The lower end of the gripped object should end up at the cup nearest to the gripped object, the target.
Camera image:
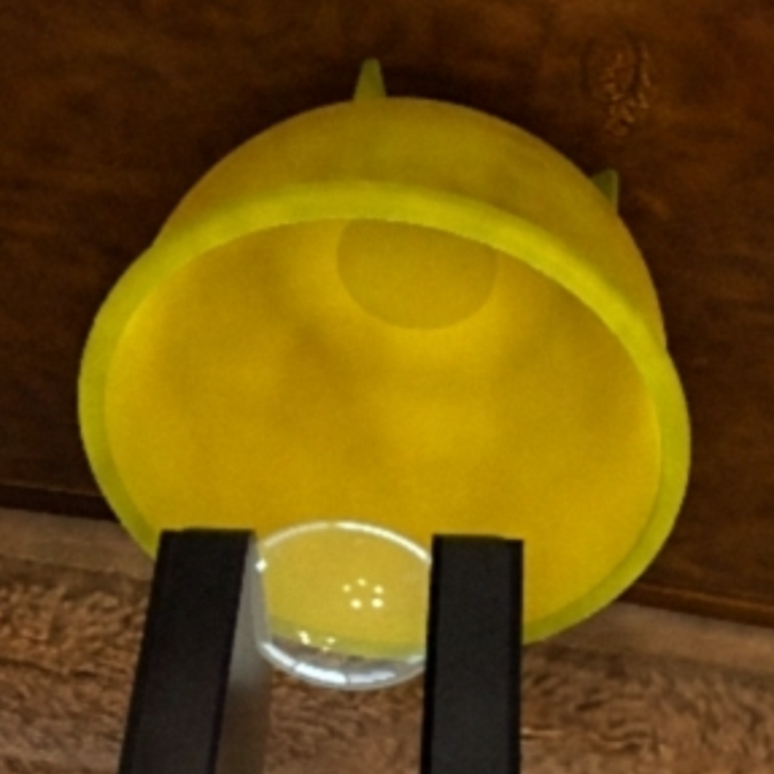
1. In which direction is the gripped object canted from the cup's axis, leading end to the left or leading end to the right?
Left
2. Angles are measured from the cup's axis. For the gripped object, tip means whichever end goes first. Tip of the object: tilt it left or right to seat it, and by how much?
Right by 4°
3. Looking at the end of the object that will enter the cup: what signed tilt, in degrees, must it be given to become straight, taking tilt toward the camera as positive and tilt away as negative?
-3°
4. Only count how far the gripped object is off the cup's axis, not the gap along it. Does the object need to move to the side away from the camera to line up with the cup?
Yes
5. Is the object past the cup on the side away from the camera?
No
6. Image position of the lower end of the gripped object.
(348, 580)
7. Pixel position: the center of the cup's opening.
(377, 458)
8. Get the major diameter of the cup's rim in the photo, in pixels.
565
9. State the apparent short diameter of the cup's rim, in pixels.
418
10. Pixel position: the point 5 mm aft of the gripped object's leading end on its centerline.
(343, 624)
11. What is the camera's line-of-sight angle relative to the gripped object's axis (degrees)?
50
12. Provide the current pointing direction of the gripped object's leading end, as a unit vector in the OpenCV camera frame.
[0.06, -0.77, 0.64]
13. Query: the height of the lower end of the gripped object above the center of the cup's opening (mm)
22
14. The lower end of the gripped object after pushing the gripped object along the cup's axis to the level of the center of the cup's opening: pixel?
(380, 420)
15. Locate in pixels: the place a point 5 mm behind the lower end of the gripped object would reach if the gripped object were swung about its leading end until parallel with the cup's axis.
(339, 622)
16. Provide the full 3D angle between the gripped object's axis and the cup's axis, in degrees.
5
